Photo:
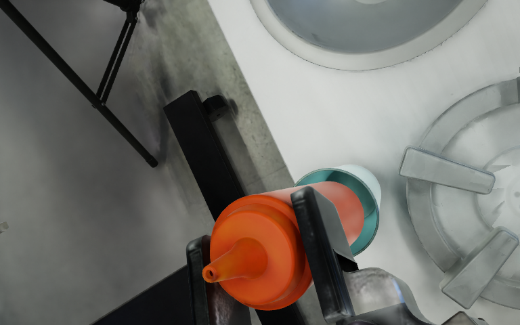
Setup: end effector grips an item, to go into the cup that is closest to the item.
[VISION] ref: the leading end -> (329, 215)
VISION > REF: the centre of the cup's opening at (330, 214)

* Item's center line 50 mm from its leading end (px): (296, 232)
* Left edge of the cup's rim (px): (287, 211)
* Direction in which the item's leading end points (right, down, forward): [0.41, -0.01, 0.91]
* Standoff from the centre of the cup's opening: 0.0031 m
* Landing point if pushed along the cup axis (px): (330, 214)
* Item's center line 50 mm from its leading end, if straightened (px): (303, 243)
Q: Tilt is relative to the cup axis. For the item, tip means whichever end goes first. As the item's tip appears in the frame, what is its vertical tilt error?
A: Tip tilted down
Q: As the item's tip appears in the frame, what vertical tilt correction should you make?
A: Tip tilted up
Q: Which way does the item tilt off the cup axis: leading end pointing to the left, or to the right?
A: Right
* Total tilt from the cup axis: 5°
